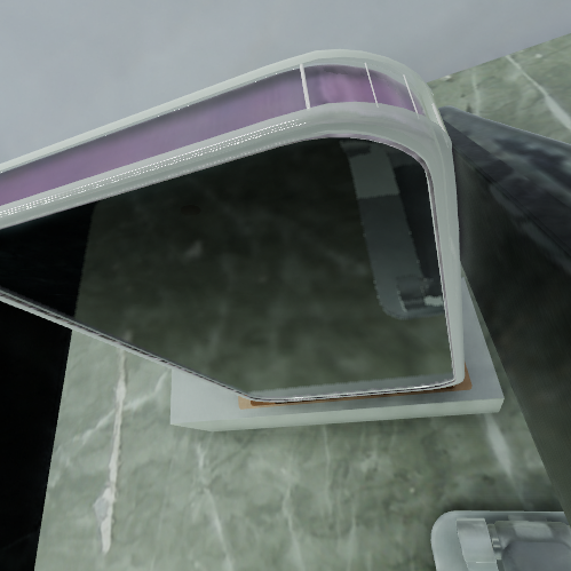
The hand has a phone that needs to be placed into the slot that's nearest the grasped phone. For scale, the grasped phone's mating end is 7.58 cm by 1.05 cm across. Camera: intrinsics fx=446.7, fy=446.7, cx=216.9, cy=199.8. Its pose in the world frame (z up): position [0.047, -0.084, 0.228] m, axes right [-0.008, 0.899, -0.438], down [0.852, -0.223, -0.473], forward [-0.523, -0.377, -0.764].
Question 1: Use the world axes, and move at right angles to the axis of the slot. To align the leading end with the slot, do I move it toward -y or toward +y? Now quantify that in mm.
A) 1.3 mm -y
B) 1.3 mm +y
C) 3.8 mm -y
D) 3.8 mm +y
C

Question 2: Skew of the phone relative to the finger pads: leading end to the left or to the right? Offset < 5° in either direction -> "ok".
ok

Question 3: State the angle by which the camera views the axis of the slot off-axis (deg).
15°

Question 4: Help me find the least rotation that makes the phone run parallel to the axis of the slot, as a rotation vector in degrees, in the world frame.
[1, 1, 0]

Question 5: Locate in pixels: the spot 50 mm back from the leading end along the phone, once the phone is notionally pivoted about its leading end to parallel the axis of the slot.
[315, 354]

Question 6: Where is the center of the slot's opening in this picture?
[342, 382]

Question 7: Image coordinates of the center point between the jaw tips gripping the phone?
[197, 171]

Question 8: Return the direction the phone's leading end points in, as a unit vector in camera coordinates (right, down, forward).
[0.43, 0.49, 0.76]

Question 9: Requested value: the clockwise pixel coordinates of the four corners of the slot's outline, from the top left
[249, 377], [445, 354], [455, 388], [250, 406]

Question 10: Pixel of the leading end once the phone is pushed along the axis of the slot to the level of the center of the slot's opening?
[352, 382]

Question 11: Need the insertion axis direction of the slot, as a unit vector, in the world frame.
[0.00, 0.00, -1.00]

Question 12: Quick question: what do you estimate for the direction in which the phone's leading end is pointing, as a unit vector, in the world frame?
[0.02, -0.01, -1.00]

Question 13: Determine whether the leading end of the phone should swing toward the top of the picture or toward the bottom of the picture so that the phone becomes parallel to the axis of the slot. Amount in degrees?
up, 1°

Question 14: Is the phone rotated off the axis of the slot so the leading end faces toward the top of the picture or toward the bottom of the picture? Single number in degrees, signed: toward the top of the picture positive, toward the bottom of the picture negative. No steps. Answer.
-1

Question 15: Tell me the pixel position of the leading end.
[351, 382]

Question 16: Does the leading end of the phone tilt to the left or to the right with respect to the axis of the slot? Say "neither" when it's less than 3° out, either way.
neither

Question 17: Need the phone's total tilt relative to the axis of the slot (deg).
1°
